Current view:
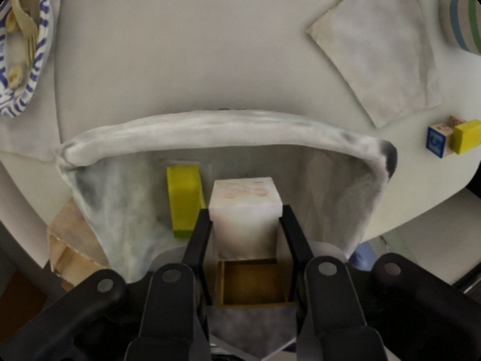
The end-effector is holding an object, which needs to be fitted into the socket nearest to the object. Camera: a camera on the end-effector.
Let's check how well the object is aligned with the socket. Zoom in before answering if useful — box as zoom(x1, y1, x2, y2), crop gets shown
zoom(120, 140, 300, 320)
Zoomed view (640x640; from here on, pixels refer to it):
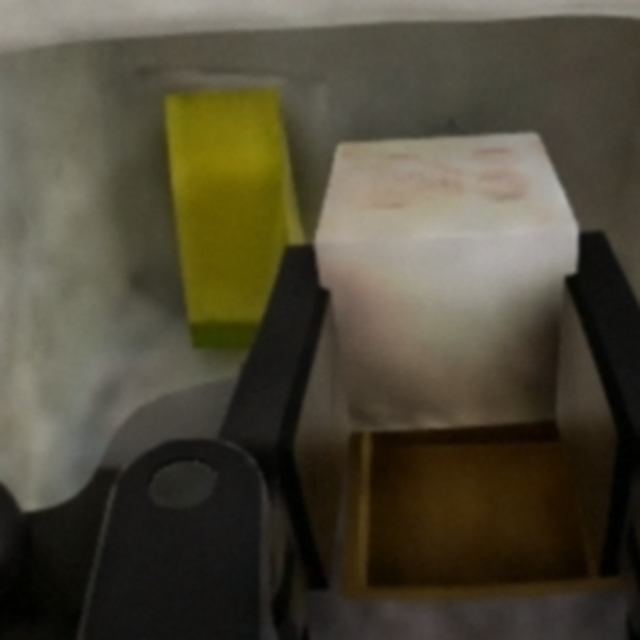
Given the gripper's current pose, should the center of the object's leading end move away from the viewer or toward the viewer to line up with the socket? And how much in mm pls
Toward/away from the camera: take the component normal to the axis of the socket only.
Toward, 11.9 mm
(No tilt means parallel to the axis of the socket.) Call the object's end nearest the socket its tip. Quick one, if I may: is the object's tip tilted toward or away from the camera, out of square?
Toward
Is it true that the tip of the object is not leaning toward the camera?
No
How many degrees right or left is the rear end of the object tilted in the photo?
4° left.
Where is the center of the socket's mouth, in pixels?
(481, 477)
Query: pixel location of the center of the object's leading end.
(450, 360)
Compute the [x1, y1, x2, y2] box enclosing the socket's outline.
[356, 381, 619, 587]
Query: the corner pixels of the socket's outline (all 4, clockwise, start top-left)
(365, 386), (580, 381), (619, 574), (356, 587)
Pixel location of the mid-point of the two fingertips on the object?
(449, 298)
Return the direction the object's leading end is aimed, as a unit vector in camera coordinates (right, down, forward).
[0.05, 0.93, 0.37]
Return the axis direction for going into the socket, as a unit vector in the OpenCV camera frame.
[0.00, 0.84, 0.54]
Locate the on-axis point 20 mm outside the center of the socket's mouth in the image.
(491, 394)
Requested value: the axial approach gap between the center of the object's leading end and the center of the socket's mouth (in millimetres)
11.9 mm
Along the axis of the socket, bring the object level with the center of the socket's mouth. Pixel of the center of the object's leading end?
(448, 409)
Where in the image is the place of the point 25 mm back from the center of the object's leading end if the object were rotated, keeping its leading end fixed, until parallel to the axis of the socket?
(455, 224)
